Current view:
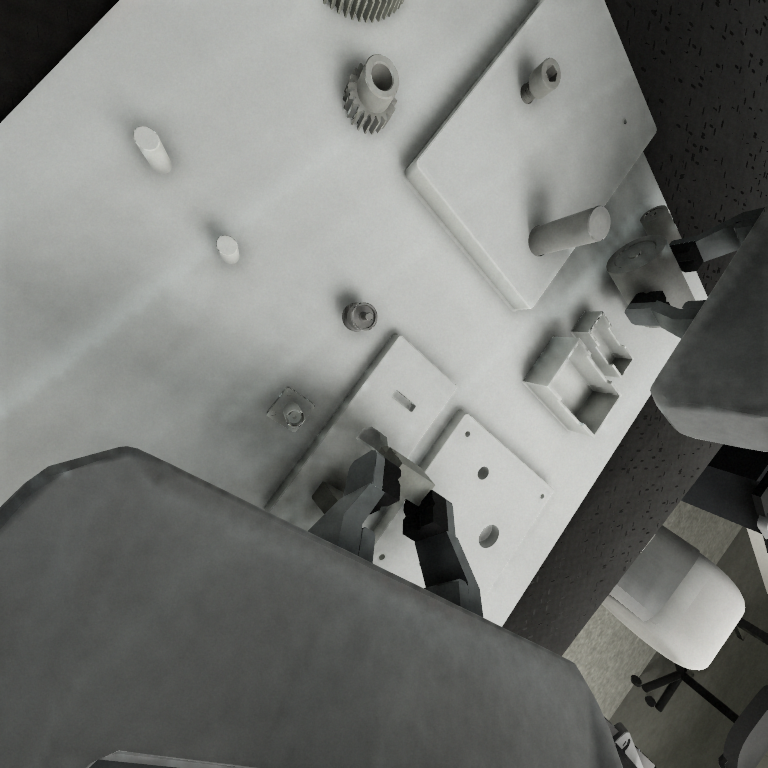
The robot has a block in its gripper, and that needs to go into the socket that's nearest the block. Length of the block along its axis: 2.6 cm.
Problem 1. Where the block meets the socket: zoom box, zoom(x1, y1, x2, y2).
zoom(320, 400, 430, 510)
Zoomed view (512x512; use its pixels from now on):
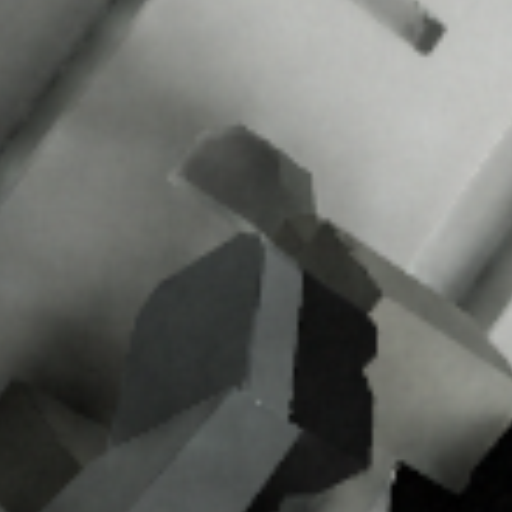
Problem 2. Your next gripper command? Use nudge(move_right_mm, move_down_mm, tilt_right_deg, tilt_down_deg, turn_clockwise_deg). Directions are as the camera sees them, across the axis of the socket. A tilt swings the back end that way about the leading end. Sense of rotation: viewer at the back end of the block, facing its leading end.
nudge(-3.4, -4.7, 4, -4, 0)
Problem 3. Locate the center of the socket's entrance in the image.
[252, 184]
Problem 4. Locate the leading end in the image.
[331, 268]
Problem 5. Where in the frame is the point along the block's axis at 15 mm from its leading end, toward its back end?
[379, 337]
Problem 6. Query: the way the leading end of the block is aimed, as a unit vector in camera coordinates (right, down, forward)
[-0.31, -0.25, 0.92]
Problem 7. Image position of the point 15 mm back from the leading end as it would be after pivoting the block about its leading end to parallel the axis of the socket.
[390, 325]
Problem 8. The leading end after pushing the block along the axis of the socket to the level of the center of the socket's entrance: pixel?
[279, 218]
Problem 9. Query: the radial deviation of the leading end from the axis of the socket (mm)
6
